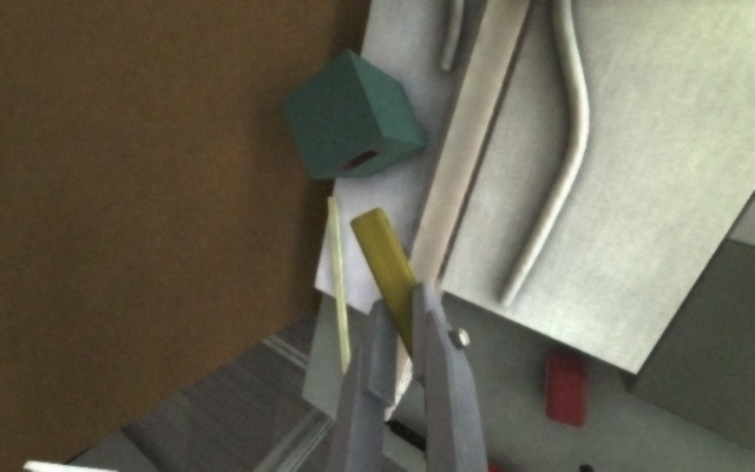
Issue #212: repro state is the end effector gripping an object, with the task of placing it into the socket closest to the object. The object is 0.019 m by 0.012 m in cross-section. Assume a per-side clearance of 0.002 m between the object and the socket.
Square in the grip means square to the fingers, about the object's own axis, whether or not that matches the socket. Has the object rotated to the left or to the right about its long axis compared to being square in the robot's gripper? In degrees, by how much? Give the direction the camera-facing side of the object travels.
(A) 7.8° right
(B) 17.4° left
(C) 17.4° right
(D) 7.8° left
C
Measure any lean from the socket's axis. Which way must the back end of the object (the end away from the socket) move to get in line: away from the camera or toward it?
Away from the camera
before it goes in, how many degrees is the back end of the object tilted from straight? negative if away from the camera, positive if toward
+4.0°
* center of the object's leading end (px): (365, 213)
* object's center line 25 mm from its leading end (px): (384, 256)
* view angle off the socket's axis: 75.8°
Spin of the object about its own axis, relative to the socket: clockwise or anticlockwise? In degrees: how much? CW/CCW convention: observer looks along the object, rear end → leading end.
20.4° clockwise
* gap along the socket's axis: 30 mm
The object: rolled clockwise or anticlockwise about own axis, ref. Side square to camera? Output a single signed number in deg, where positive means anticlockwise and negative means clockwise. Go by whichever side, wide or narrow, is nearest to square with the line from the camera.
9.0
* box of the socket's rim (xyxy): [335, 150, 381, 169]
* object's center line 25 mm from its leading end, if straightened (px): (383, 257)
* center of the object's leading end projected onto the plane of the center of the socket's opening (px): (344, 161)
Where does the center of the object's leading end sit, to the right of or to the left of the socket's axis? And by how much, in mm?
7 mm left
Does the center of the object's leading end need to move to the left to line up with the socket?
no
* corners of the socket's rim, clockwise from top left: (335, 169), (367, 150), (381, 152), (350, 169)
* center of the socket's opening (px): (358, 160)
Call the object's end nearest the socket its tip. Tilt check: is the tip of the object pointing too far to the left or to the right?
left
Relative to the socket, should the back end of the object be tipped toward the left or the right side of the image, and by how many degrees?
Toward the left side, 2.2 degrees
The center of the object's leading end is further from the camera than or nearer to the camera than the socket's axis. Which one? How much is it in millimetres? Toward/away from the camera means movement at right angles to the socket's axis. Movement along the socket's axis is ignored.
Can't tell exactly from this view: probably between 20 mm nearer and 8 mm nearer. A closer look or another angle would help.
